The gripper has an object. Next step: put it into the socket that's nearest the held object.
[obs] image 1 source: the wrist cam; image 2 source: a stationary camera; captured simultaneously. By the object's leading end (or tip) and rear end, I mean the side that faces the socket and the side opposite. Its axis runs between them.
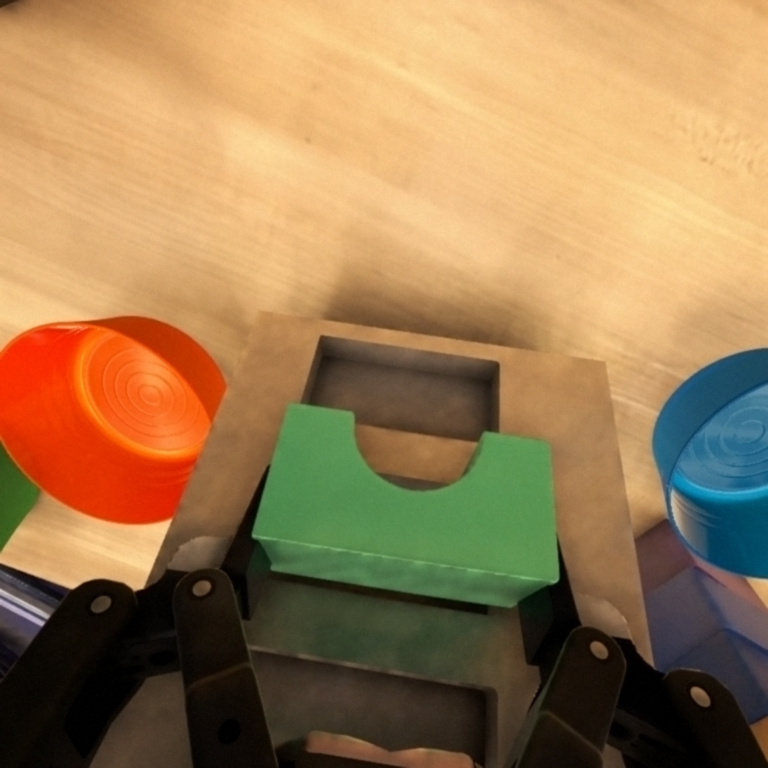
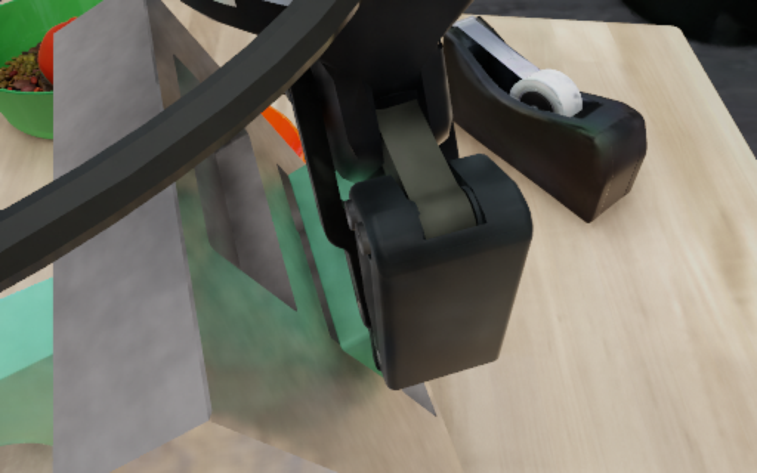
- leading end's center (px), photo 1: (398, 527)
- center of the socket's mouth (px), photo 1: (382, 530)
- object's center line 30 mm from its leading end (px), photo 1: (407, 494)
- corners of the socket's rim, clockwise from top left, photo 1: (283, 457), (499, 491), (498, 618), (248, 575)
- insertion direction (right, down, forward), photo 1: [-0.06, 0.58, 0.82]
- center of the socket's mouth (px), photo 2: (327, 266)
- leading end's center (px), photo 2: (337, 276)
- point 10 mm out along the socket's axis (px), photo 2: (351, 253)
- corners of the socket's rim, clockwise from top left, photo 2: (275, 162), (326, 216), (382, 376), (328, 336)
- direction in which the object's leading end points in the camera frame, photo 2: [-0.86, 0.48, 0.18]
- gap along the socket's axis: 1.8 mm
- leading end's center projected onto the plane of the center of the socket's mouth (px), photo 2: (332, 279)
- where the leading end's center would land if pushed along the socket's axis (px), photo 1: (398, 529)
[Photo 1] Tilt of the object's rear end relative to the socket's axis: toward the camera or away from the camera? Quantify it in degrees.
toward, 2°
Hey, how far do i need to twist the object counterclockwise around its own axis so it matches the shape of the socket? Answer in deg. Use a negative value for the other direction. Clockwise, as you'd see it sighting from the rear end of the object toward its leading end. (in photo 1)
-1
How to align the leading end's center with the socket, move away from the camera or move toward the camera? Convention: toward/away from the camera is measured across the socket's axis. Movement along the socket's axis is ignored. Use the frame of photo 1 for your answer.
toward
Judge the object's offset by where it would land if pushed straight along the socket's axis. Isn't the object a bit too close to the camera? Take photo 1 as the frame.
No
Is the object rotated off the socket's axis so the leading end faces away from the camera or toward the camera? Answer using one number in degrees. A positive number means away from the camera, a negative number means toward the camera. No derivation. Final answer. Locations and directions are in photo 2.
1
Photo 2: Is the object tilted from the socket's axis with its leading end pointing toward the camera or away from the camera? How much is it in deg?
away, 1°
